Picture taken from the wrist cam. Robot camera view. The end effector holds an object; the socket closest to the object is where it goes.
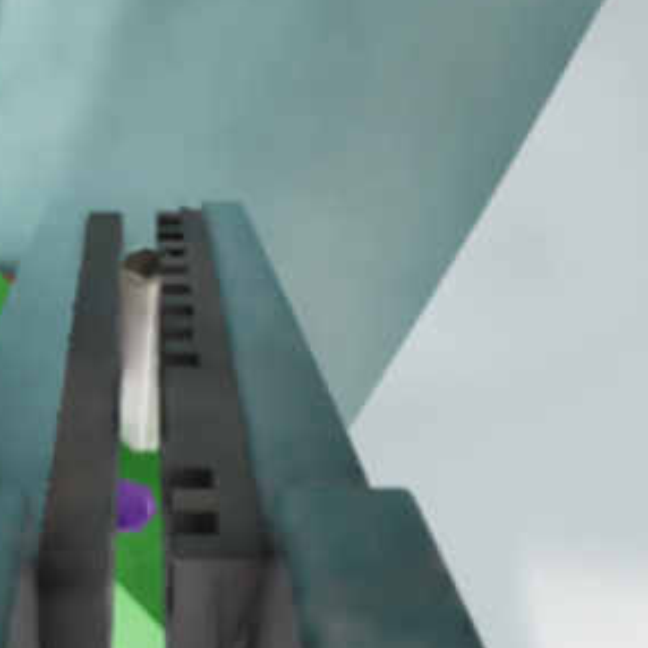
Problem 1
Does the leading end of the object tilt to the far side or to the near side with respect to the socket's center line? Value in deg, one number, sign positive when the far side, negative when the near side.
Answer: 1

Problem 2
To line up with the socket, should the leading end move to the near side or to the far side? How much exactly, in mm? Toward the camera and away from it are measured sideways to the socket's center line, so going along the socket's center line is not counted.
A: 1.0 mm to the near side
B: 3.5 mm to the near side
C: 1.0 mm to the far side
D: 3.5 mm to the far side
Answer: B

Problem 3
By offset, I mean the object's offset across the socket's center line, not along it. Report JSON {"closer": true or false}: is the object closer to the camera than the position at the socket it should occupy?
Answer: {"closer": false}

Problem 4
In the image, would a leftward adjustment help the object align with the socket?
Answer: Yes

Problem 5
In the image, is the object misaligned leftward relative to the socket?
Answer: No

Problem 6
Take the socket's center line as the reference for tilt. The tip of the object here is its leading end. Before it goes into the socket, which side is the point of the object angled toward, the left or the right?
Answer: It's angled toward the left.

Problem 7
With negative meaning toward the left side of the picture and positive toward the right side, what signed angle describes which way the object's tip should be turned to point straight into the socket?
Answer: +4°

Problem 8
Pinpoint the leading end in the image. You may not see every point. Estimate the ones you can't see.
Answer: [143, 434]

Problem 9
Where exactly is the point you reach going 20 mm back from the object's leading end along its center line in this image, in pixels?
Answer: [145, 273]

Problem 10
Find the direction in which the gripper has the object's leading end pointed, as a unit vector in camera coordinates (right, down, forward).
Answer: [0.04, 0.62, 0.78]

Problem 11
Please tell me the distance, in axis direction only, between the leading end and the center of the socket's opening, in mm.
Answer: 5.9 mm

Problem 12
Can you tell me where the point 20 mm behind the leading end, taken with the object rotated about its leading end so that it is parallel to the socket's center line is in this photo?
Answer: [128, 271]

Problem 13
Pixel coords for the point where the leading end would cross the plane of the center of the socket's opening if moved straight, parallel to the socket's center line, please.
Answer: [146, 473]

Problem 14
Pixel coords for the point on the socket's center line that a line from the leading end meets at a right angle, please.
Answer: [119, 468]
